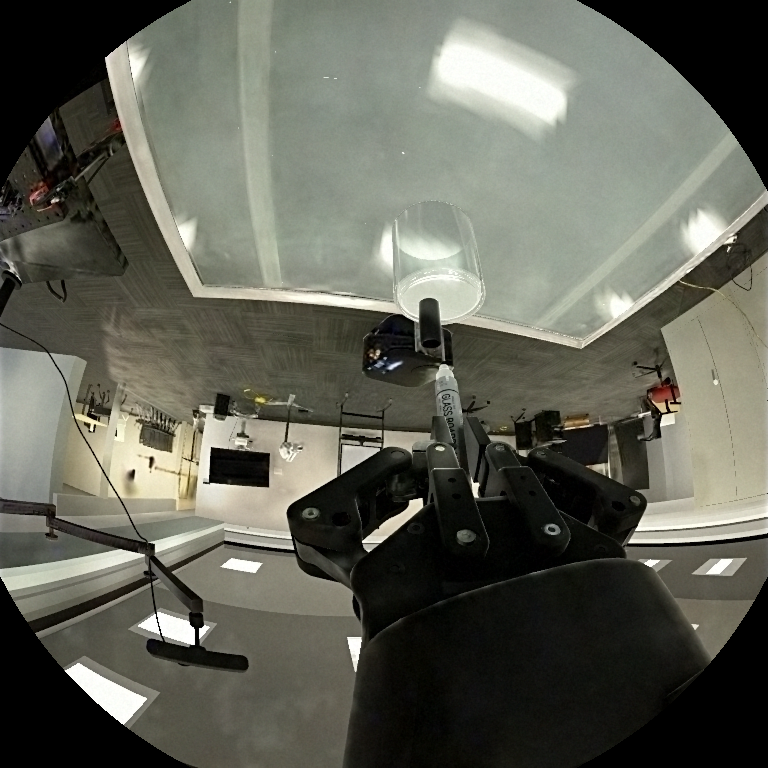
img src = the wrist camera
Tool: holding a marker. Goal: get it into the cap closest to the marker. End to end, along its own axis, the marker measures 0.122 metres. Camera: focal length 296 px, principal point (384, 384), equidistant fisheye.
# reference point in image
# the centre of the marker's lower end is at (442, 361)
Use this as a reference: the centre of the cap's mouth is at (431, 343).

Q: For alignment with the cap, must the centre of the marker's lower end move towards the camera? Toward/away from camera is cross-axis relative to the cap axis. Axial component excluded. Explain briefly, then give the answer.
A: Leading end at (442, 361), cap at (431, 343)
Gap along the axis ≈ 13.9 mm
Pushed straight in, it lands at (441, 345)
Its miss has a component of 2.2 px away from the camera
Scale that way ≈ 0.61 px/mm
Offset = 2.2 / 0.61 = 3.6 mm
So: yes

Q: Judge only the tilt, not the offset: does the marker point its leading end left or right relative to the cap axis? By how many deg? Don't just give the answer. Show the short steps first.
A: Leading end at (442, 361)
50 mm back along its center line: (449, 412)
If it were straight, that would be at (445, 427)
The difference has a component of 3.3 px right
At about 1.49 px/mm, that's 3.3 / 1.49 = 2.2 mm
Its tail end leans asin(2.2 / 50) = 3° that way, so its leading end points left
So: left, 3 degrees

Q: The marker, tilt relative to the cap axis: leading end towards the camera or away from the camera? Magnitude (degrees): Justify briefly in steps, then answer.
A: If it were straight, the marker would be seen about 65° from end-on
It's seen about 40° from end-on
Its tail end leans 65 - 40 = 25° towards the camera, so its leading end points away from the camera
So: away, 25 degrees

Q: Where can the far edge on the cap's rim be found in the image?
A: (431, 347)

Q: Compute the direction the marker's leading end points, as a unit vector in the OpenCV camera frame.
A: [0.06, -0.69, 0.72]
